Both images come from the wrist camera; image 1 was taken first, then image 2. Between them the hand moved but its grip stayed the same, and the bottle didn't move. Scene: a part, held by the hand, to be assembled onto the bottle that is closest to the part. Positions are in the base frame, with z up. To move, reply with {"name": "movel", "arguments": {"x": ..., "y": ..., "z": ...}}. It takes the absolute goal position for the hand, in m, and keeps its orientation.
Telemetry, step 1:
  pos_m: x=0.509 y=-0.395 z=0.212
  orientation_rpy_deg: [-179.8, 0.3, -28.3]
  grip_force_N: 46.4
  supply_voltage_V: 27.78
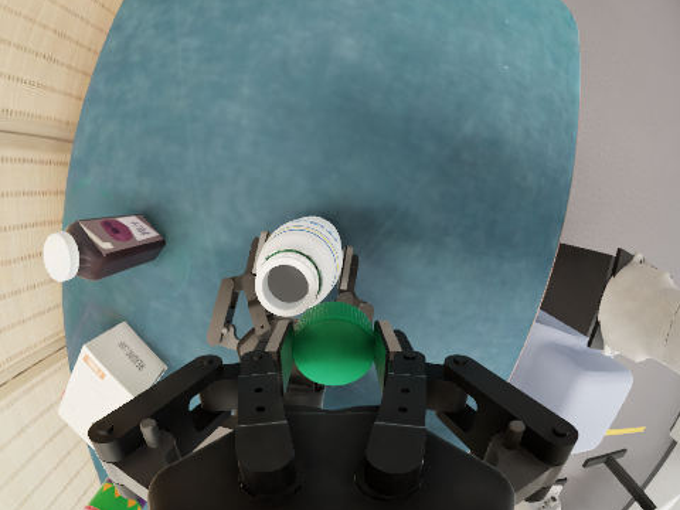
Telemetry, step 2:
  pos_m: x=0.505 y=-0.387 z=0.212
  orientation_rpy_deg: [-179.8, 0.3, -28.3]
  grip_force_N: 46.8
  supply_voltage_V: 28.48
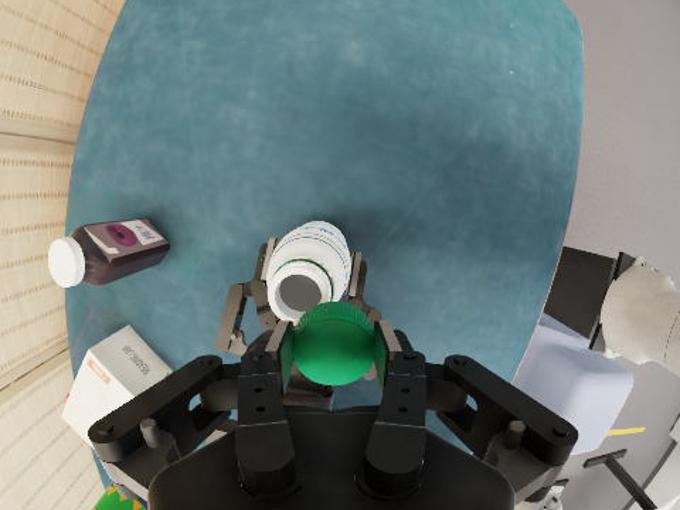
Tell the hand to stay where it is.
{"name": "movel", "arguments": {"x": 0.505, "y": -0.387, "z": 0.212}}
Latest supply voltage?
28.48 V
